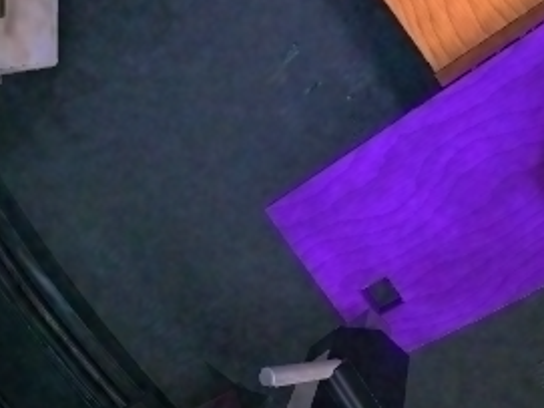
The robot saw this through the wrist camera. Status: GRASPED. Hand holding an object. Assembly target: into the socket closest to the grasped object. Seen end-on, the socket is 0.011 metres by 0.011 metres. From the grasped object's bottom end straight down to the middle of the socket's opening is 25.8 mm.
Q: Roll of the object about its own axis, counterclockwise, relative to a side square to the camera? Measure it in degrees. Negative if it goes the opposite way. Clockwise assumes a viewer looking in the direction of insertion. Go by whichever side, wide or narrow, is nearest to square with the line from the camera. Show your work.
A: Across its leading end, its midline runs from [361, 311] to [379, 328]
Square to the camera, that would run from [357, 317] to [383, 323]
So it's rolled about 35° clockwise
So: -35
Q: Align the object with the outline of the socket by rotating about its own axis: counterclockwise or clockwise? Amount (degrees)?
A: Clockwise, 9°
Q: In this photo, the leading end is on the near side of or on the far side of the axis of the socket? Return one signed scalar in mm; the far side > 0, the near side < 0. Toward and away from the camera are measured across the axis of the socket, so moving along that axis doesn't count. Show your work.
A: Leading end at [370, 320], socket at [381, 296]
Gap along the axis ≈ 25.8 mm
Pushed straight in, it lands at [387, 281]
Its miss has a component of 16.2 px to the near side
Scale that way ≈ 2.45 px/mm
Offset = 16.2 / 2.45 = 6.6 mm
So: -6.6
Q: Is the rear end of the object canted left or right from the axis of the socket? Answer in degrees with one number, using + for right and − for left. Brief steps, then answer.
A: Leading end at [370, 320]
30 mm back along its center line: [355, 381]
If it were straight, that would be at [343, 379]
The difference has a component of 11.7 px right
At about 3.91 px/mm, that's 11.7 / 3.91 = 3.0 mm
Its rear end leans asin(3.0 / 30) = 6° that way, so its leading end points left
So: +6
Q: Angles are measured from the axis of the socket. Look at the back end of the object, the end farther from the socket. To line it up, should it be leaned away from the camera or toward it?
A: Away
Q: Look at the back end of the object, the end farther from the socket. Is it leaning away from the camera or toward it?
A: Toward it
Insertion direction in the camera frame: [0.27, -0.26, 0.93]
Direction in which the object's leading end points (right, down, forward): [0.17, -0.26, 0.95]
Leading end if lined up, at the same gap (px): [363, 336]
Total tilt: 6°
